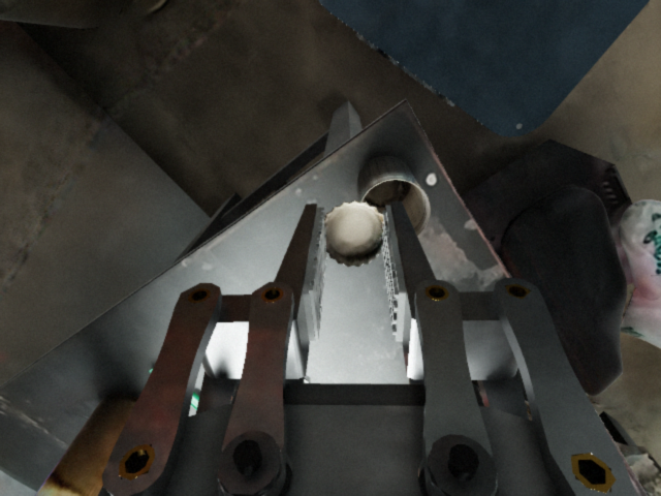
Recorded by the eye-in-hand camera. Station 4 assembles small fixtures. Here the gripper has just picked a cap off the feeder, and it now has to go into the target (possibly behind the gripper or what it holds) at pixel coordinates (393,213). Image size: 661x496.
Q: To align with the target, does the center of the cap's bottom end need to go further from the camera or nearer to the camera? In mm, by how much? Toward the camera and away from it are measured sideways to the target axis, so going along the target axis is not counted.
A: 11.1 mm further
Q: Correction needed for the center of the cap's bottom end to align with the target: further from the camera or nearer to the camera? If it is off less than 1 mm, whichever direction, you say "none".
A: further
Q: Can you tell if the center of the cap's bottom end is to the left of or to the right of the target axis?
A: left
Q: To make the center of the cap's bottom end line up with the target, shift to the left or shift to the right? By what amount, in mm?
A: 19.5 mm right
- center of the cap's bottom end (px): (354, 230)
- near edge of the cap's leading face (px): (348, 201)
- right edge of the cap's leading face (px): (384, 224)
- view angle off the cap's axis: 20.6 deg
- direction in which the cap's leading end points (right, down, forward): [0.06, -0.40, 0.92]
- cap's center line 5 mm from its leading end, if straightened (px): (354, 235)
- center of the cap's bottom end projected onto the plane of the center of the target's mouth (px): (352, 201)
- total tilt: 4.2 deg
